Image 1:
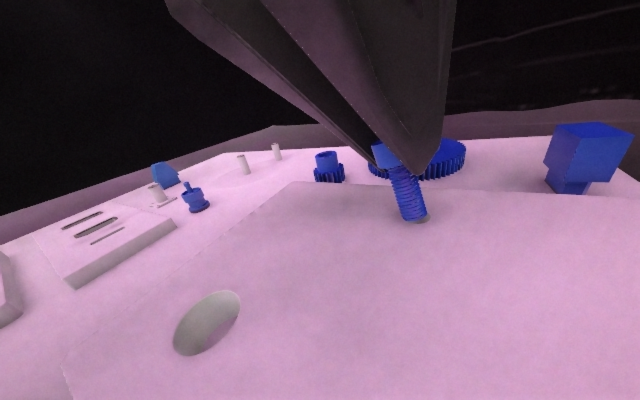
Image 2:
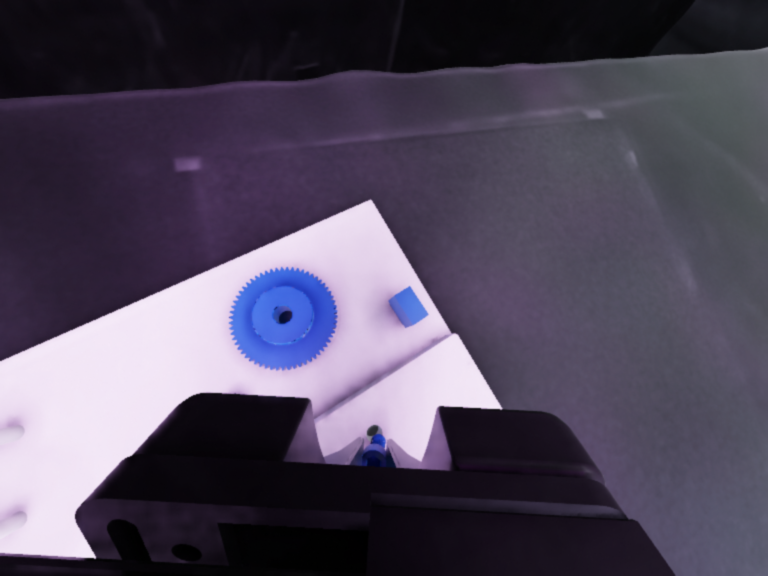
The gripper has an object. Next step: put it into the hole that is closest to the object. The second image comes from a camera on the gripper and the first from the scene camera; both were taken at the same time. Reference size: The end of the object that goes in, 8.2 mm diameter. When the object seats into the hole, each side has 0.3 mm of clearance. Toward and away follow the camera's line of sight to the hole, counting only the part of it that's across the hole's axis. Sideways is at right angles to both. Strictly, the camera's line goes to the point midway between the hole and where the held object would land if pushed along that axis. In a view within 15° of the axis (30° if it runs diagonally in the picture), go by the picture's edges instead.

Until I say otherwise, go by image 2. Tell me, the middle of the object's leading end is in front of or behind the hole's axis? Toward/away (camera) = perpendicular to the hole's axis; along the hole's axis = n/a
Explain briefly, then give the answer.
Image 2: leading end at [378, 441], hole at [374, 433]
Image 1: leading end at [414, 215], hole at [416, 215]
Let g be the gap along the axis, d the offset away from image 2's camera, and s the offset to the right in image 2
s ≈ -0.4 mm
In image 2 it looks 4.4 mm out along the axis: 0.28 g + 0.96 d = 4.4
In image 1 it looks 0.2 mm out along the axis: 0.82 g - 0.57 d - 0.03 s = 0.2
Solving: g = 2.8 mm, d = 3.8 mm
=> Behind
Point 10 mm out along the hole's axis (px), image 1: [417, 191]
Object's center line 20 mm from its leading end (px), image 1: [397, 161]
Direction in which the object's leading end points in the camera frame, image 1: [0.40, 0.88, 0.28]
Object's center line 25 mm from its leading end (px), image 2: [373, 461]
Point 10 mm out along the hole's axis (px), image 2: [377, 438]
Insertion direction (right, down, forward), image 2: [-0.19, 0.22, 0.96]
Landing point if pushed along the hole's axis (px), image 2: [377, 439]
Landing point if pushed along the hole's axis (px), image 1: [414, 221]
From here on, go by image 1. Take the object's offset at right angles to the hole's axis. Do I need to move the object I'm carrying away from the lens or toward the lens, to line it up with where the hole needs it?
I need to move it away from the lens.
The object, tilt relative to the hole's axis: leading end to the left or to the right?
Right
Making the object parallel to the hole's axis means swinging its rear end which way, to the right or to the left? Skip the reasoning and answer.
Right
